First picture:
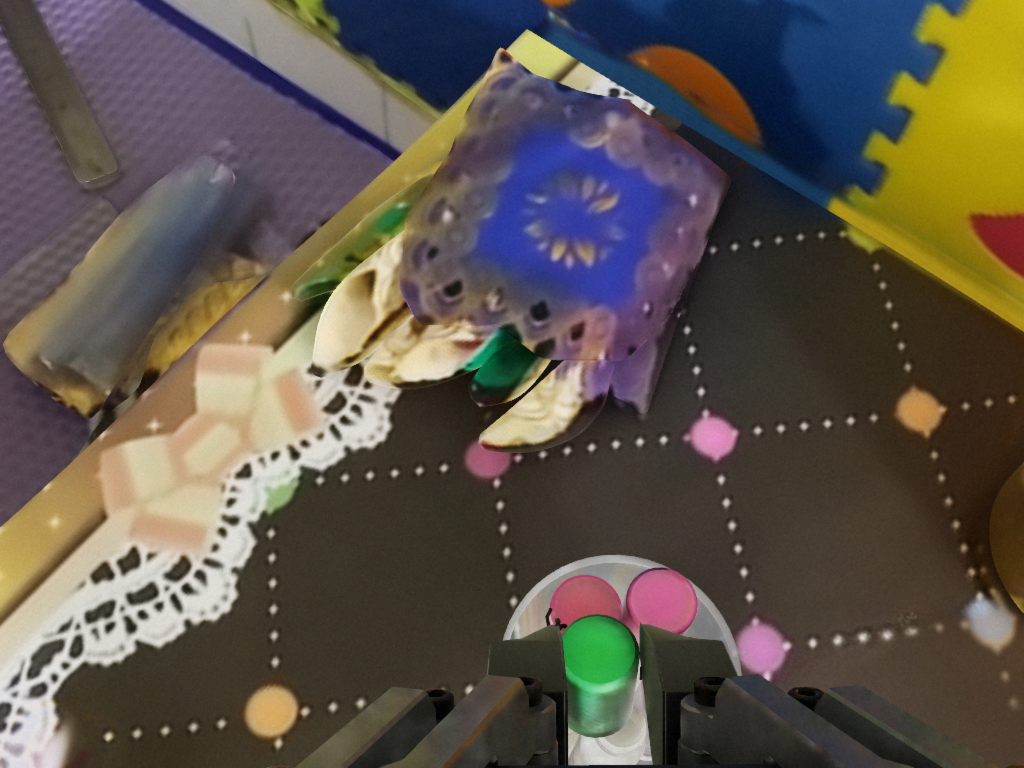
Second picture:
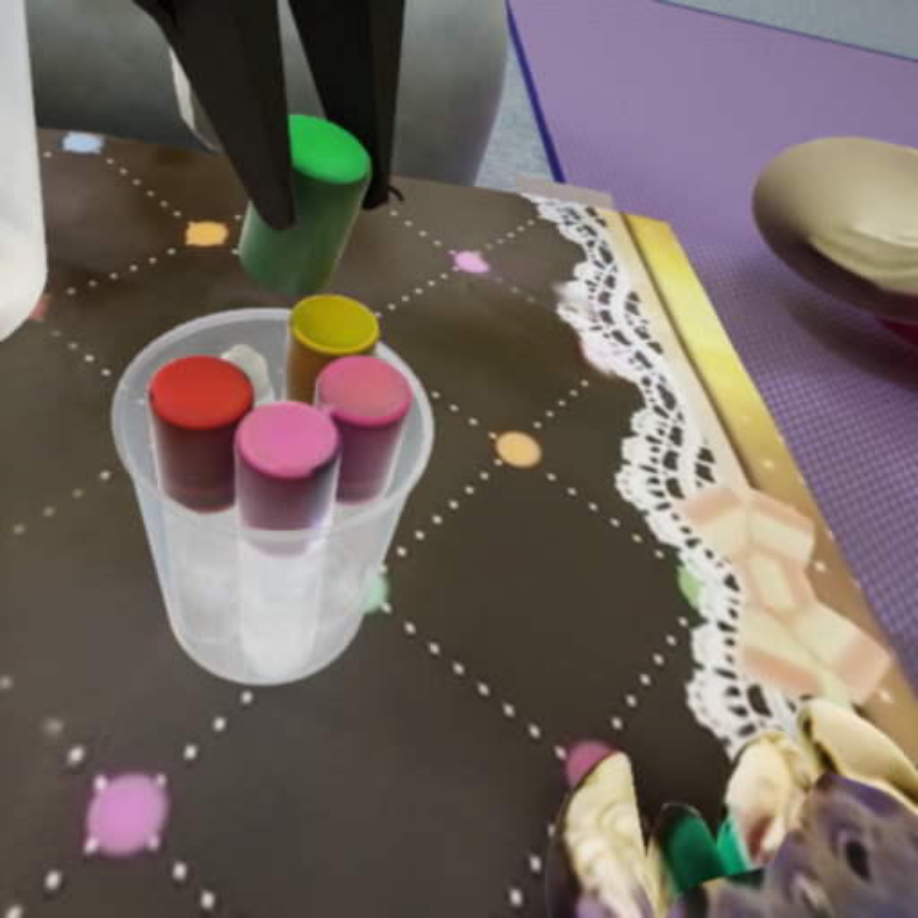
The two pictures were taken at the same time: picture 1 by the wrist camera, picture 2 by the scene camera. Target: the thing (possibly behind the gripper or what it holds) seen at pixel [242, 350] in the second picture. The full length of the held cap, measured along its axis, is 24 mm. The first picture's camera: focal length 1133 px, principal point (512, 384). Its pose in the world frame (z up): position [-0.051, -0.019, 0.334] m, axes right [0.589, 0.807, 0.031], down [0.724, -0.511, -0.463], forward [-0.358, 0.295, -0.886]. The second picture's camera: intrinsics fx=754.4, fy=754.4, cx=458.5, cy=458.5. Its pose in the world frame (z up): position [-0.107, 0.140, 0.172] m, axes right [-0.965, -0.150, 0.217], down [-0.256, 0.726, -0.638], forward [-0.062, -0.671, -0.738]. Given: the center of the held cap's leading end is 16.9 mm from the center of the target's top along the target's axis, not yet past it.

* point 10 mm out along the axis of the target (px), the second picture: (242, 307)
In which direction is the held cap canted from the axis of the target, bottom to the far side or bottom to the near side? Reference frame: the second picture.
far side
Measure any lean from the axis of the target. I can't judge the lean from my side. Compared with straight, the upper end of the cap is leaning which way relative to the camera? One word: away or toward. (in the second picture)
toward
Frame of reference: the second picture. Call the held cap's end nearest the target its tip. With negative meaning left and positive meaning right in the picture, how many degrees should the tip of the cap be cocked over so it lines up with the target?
10°
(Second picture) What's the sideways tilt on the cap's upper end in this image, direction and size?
Right, 10°
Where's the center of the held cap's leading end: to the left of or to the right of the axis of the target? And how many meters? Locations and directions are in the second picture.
0.007 m right
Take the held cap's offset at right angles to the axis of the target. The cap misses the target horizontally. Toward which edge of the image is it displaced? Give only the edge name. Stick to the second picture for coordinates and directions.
right
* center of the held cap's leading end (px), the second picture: (287, 260)
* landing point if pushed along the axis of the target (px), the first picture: (587, 716)
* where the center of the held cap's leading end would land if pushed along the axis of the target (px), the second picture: (282, 334)
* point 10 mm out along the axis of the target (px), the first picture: (632, 707)
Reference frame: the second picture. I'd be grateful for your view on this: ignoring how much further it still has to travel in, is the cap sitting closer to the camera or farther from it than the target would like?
farther
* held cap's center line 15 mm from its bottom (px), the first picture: (596, 668)
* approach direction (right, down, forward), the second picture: [-0.22, 0.64, 0.74]
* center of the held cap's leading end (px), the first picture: (594, 700)
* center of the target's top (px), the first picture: (626, 717)
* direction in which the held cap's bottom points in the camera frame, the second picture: [-0.40, 0.51, 0.76]
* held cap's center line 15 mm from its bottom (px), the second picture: (308, 192)
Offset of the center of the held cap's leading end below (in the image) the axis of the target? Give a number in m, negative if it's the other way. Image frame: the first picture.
0.000
